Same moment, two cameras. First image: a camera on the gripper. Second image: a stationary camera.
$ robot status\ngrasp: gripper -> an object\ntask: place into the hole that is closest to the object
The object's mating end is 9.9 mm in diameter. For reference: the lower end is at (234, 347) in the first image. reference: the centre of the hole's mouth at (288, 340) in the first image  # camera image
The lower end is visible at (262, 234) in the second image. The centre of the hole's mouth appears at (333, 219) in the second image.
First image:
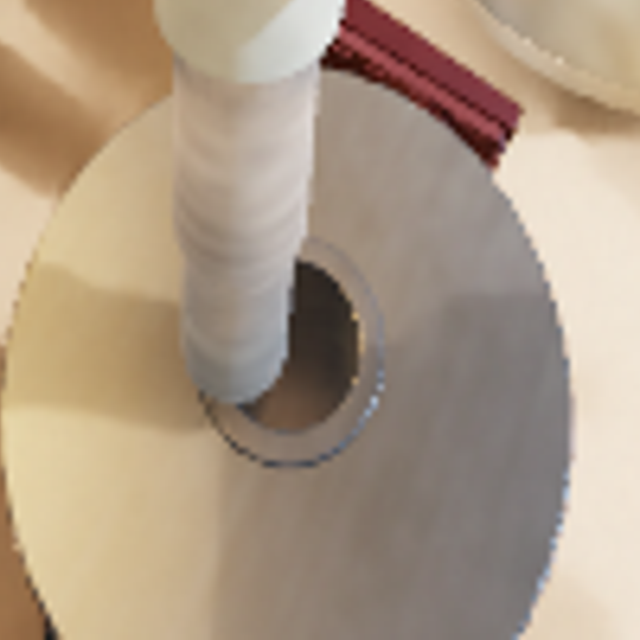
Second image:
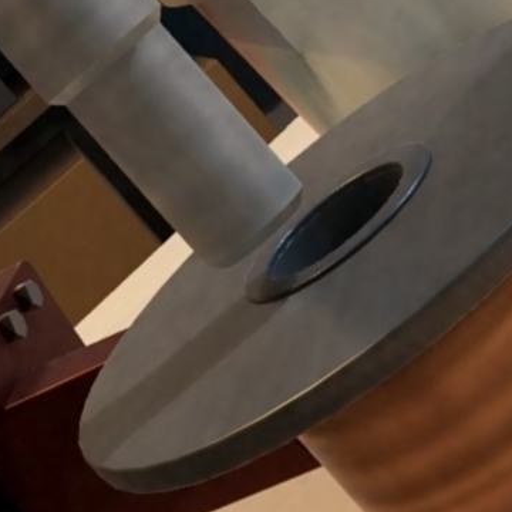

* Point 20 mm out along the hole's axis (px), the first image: (297, 233)
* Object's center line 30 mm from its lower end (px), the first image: (243, 127)
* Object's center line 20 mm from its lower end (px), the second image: (95, 45)
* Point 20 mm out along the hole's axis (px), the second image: (172, 33)
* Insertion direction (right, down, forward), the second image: [0.66, 0.74, 0.12]
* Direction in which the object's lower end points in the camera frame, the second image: [0.66, 0.75, -0.01]
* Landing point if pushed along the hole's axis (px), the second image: (291, 267)
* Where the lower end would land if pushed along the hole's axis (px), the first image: (233, 364)
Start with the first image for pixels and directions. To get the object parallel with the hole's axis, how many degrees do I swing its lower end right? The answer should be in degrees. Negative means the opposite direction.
0
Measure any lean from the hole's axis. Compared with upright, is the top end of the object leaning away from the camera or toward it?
away
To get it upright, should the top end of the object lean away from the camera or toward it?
toward
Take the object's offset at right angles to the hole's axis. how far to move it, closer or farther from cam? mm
farther, 2 mm
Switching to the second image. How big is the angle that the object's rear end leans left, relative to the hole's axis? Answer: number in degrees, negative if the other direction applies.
0
